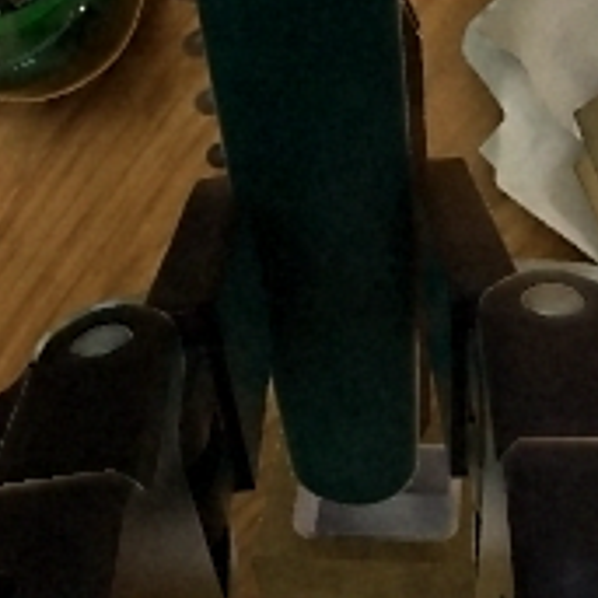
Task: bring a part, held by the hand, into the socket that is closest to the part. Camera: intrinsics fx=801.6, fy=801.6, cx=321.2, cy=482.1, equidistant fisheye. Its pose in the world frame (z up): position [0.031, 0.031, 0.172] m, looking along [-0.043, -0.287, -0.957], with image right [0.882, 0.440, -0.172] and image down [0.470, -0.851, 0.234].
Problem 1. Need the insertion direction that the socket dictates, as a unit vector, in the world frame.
[0.38, -0.74, -0.55]
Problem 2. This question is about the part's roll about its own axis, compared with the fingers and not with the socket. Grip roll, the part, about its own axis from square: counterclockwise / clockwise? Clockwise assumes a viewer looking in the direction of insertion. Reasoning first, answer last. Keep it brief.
Across its leading end, its midline runs from (328, 476) to (391, 476)
Square in the fingers, that would run from (328, 478) to (391, 473)
So it's rolled about 6° clockwise
Answer: Clockwise
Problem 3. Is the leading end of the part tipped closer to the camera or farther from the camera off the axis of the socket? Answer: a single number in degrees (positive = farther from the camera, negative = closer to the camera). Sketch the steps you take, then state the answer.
If it were straight, the part would be seen about 44° from end-on
It's seen about 39° from end-on
Its tail end leans 44 - 39 = 5° closer to the camera, so its leading end points farther from the camera
Answer: 5
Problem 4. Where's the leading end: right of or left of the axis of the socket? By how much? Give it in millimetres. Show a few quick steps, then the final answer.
Leading end at (359, 476), socket at (378, 489)
Gap along the axis ≈ 4.1 mm
Pushed straight in, it lands at (361, 492)
Its miss has a component of 17.4 px left
Scale that way ≈ 5.88 px/mm
Offset = 17.4 / 5.88 = 3.0 mm
Answer: Left, 3.0 mm
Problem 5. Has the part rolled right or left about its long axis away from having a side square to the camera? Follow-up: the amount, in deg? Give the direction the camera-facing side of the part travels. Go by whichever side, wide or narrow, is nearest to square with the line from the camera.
Left, 9°
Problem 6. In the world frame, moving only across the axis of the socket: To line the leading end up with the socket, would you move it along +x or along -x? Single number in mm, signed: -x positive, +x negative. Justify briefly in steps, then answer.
Move right ≈ 3.0 mm, along [0.83, 0.53, -0.14]
Move farther from the camera ≈ 0.4 mm, along [-0.40, 0.41, -0.82]
x: 3.0 × 0.83 + 0.4 × -0.4 = 2.3 mm
Answer: -2.3
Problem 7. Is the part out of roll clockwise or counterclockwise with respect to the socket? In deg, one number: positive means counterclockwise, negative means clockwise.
2
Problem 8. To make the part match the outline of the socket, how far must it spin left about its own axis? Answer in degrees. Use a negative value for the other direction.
2
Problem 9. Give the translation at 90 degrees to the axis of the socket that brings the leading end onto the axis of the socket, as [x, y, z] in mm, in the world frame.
[2.3, 1.7, -0.7]
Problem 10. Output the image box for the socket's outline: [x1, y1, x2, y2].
[296, 446, 454, 537]
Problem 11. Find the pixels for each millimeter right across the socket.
5.9
